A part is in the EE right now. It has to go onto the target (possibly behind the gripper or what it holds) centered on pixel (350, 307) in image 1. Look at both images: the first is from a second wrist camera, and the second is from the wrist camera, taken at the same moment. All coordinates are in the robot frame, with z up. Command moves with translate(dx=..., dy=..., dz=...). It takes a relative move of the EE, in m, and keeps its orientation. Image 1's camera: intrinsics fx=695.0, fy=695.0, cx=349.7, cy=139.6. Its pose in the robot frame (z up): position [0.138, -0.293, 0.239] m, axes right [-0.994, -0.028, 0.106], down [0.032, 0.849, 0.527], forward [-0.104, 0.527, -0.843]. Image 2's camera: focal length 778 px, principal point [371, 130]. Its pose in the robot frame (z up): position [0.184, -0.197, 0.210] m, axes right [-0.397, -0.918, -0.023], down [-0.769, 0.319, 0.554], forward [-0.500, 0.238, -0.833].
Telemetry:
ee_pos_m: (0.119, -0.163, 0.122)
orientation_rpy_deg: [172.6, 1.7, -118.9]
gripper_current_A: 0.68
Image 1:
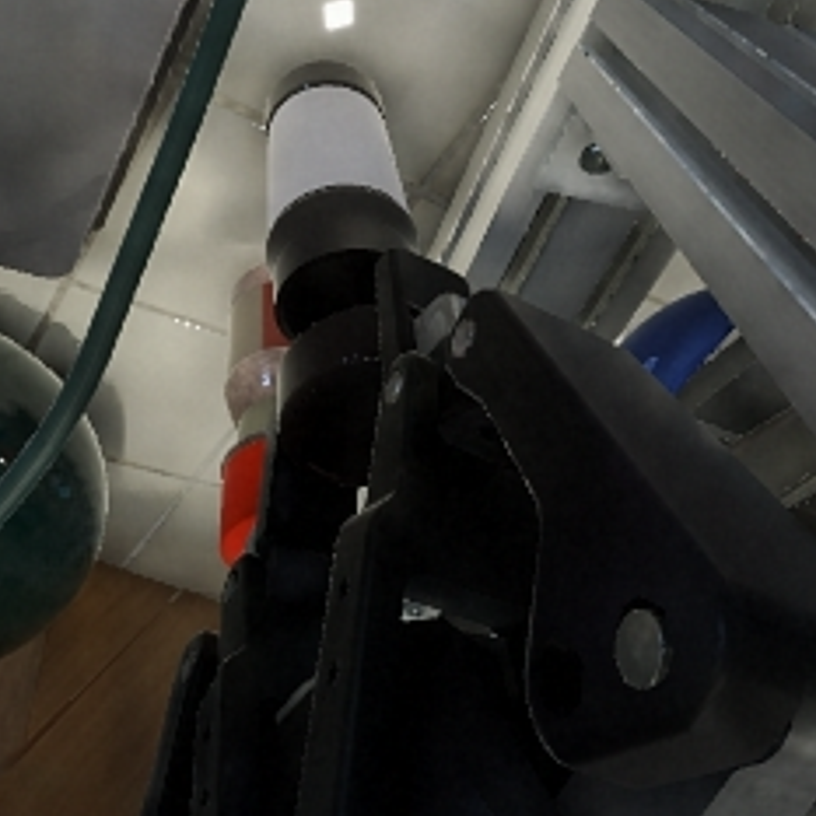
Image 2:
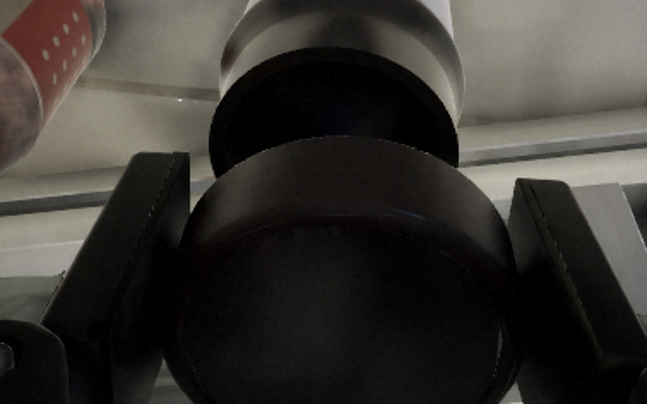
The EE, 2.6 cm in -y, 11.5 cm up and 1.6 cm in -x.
translate(dx=-0.016, dy=-0.026, dz=0.115)
